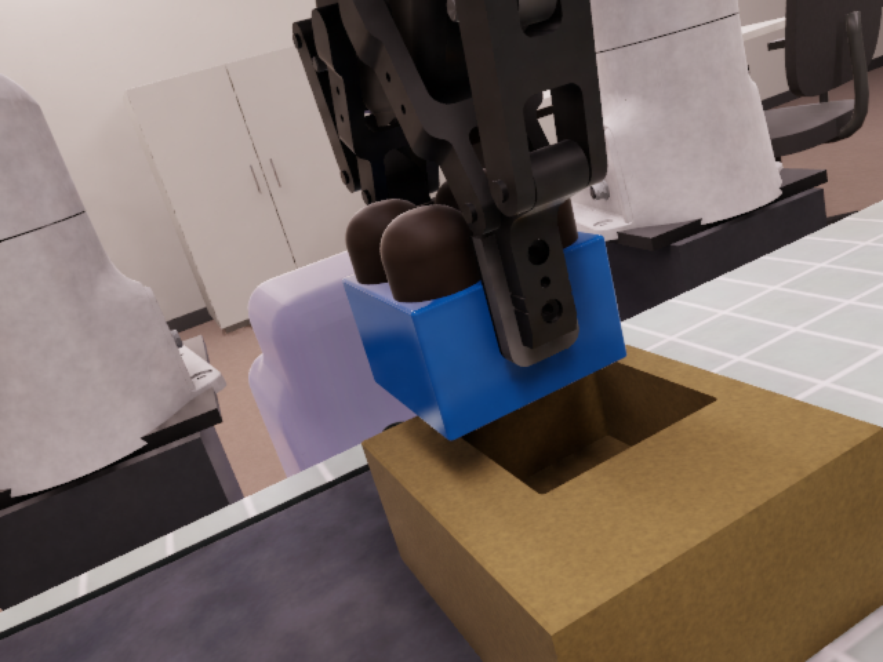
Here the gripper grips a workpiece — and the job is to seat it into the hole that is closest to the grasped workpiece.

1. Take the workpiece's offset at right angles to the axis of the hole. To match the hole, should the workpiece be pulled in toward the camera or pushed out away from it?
Pulled in

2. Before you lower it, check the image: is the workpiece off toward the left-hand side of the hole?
Yes

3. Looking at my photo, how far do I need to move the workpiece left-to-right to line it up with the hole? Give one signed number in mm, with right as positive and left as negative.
+20 mm
